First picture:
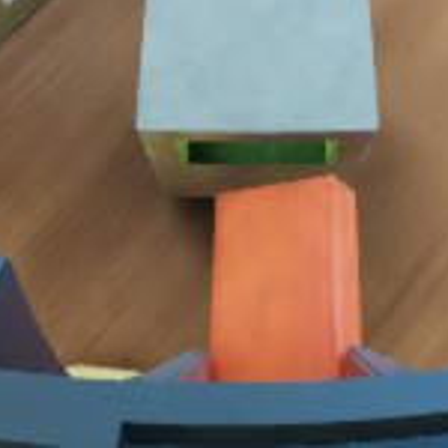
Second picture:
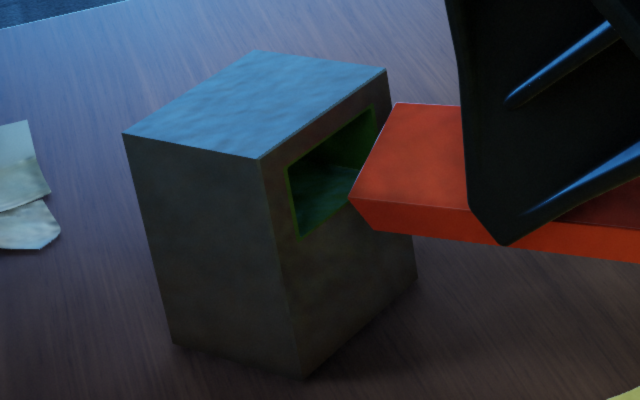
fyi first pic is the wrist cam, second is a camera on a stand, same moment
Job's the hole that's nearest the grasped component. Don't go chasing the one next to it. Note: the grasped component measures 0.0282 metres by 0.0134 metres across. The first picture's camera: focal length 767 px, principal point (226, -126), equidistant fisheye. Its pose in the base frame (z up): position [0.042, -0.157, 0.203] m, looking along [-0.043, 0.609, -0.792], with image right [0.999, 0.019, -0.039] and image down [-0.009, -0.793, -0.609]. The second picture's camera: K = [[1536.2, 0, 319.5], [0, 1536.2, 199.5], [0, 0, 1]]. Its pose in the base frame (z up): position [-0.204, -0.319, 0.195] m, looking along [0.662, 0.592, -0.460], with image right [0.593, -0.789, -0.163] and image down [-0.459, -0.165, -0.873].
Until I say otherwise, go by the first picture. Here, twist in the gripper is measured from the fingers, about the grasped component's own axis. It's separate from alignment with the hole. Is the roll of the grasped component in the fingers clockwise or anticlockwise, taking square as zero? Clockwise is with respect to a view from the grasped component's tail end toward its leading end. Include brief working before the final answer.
Across its leading end, its midline runs from (230, 201) to (344, 182)
Square in the fingers, that would run from (222, 193) to (348, 191)
So it's rolled about 26° anticlockwise
So: anticlockwise
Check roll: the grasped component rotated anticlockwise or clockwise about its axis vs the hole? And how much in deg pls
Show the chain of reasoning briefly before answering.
Across its leading end, its midline runs from (230, 201) to (344, 182)
Matched to the hole, that would run from (221, 192) to (348, 192)
So it's rolled about 28° anticlockwise
So: anticlockwise, 28°
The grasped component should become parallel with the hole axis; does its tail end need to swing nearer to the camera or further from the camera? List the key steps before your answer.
If it were straight, the grasped component would be seen about 76° from end-on
It's seen about 71° from end-on
Its tail end leans 76 - 71 = 5° nearer to the camera, so its leading end points further from the camera
So: further
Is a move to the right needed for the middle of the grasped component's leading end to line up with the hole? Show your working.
Leading end at (285, 193), hole at (256, 153)
Gap along the axis ≈ 9.5 mm
Pushed straight in, it lands at (285, 153)
Its miss has a component of 28.3 px to the right
Scale that way ≈ 4.42 px/mm
Offset = 28.3 / 4.42 = 6.4 mm
So: no
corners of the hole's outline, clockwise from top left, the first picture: (180, 140), (333, 140), (326, 163), (187, 163)
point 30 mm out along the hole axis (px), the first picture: (256, 283)
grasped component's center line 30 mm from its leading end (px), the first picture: (285, 323)
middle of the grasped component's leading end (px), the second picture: (384, 165)
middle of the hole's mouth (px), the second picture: (336, 171)
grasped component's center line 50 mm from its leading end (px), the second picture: (568, 182)
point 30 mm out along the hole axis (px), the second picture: (442, 192)
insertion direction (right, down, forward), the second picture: [-0.79, -0.16, 0.59]
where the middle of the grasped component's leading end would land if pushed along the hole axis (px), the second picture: (351, 159)
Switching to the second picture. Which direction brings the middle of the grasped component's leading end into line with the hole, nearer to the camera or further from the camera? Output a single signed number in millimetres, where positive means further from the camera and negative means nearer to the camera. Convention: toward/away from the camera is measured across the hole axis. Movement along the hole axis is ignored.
-5.4
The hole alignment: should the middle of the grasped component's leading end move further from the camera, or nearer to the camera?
nearer
